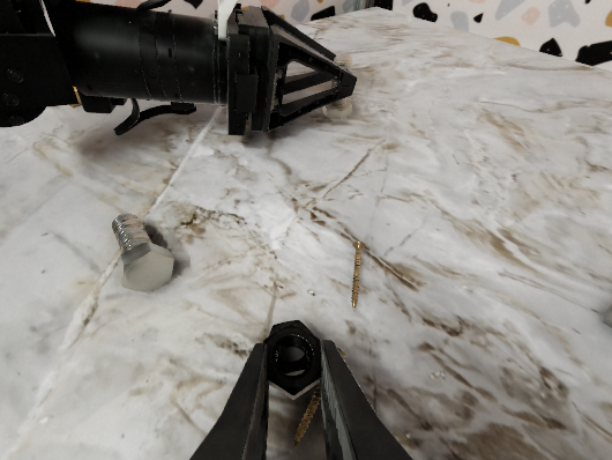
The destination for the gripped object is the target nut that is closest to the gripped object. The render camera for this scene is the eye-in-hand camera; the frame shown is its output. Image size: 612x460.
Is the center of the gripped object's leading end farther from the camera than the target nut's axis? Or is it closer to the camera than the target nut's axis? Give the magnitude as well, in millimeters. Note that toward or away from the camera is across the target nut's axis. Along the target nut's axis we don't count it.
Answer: closer, 8.8 mm

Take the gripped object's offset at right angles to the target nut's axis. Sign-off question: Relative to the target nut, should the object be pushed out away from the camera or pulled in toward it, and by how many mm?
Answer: Out away from the camera, 8.8 mm

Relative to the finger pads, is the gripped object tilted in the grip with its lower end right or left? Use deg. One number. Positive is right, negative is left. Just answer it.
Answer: 0
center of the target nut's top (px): (290, 345)
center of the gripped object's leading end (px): (292, 364)
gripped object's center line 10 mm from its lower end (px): (292, 357)
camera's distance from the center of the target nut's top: 12.5 cm
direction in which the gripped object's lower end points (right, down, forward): [0.05, 0.61, 0.79]
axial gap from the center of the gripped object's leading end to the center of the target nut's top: 5.2 mm
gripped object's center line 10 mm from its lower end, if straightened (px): (292, 356)
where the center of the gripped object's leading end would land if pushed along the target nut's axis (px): (292, 367)
